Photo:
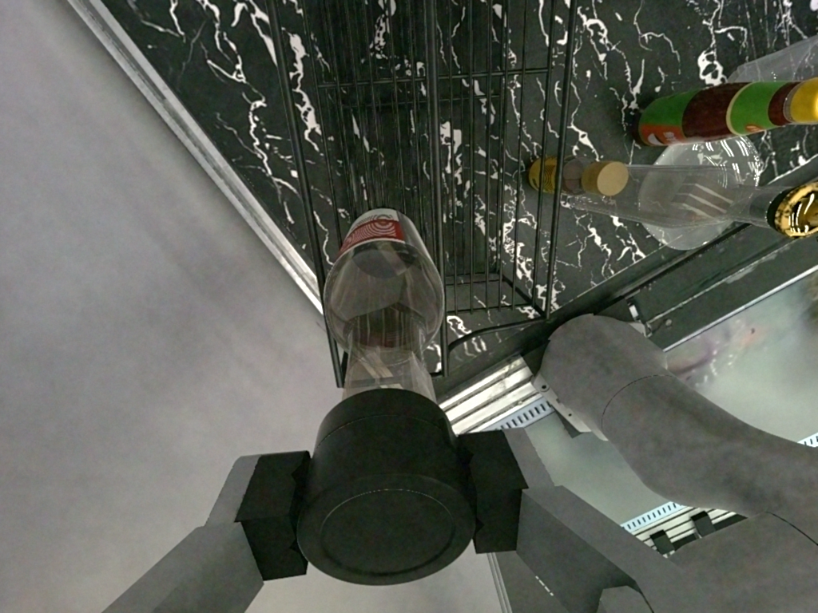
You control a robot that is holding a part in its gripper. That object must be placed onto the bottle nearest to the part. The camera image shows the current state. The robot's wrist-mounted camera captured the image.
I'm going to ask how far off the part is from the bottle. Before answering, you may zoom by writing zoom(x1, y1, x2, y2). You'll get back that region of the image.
zoom(240, 323, 530, 613)
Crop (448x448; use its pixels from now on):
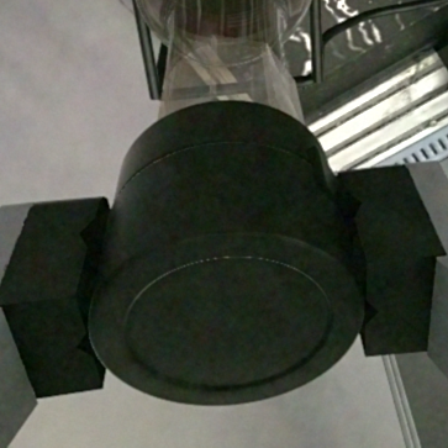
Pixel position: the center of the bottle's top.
(228, 157)
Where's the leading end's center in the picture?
(225, 182)
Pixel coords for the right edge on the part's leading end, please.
(328, 177)
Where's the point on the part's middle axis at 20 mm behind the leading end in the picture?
(228, 304)
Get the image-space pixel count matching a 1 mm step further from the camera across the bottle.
4.4
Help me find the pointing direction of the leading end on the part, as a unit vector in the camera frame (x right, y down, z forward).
[-0.08, -0.42, 0.90]
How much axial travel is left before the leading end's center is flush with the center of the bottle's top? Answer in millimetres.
11 mm
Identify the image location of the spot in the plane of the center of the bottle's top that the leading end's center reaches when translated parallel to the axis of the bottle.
(225, 137)
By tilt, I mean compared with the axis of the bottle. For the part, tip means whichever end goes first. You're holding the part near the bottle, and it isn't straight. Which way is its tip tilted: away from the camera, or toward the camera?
toward
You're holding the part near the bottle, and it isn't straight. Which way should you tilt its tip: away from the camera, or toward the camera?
away
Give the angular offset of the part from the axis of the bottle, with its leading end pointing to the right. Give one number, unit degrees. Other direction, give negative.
0
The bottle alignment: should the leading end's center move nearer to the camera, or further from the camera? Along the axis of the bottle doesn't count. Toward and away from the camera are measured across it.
further
